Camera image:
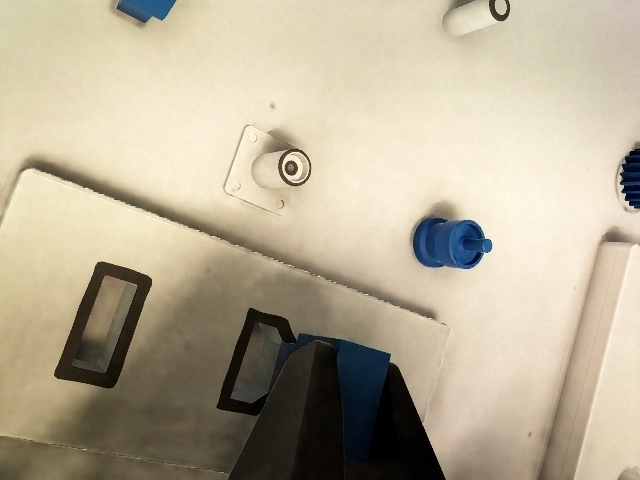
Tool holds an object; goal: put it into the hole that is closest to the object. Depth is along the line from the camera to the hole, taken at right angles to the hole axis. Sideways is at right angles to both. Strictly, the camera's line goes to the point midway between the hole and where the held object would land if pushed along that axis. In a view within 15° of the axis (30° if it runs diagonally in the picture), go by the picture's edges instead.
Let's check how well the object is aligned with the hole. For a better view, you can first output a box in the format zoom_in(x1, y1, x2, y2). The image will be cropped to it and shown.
zoom_in(170, 250, 390, 470)
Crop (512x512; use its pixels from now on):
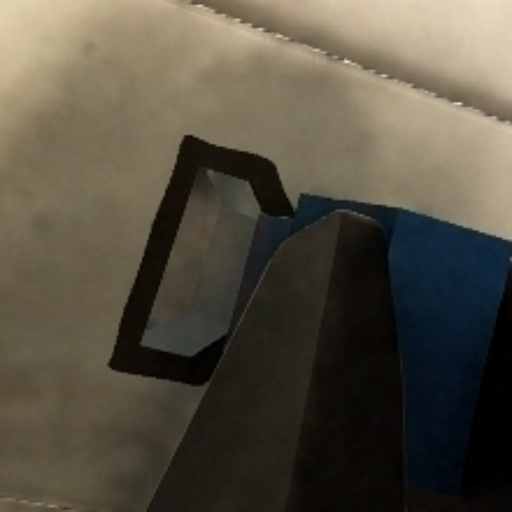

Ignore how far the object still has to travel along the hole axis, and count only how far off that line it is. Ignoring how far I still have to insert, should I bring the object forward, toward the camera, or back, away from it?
I should bring it forward.

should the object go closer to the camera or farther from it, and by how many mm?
closer to the camera, 3 mm

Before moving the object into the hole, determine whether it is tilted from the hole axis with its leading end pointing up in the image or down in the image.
down

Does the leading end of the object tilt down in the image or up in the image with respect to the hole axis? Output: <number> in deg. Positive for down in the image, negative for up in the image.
5
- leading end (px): (272,305)
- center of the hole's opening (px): (212,267)
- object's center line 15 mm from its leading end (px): (352,330)
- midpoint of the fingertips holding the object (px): (384,248)
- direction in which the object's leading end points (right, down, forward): [-0.51, 0.06, 0.86]
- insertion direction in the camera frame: [-0.51, -0.04, 0.86]
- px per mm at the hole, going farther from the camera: 8.7
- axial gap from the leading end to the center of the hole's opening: 9 mm
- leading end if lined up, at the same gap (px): (252,287)
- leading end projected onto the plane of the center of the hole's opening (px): (231,285)
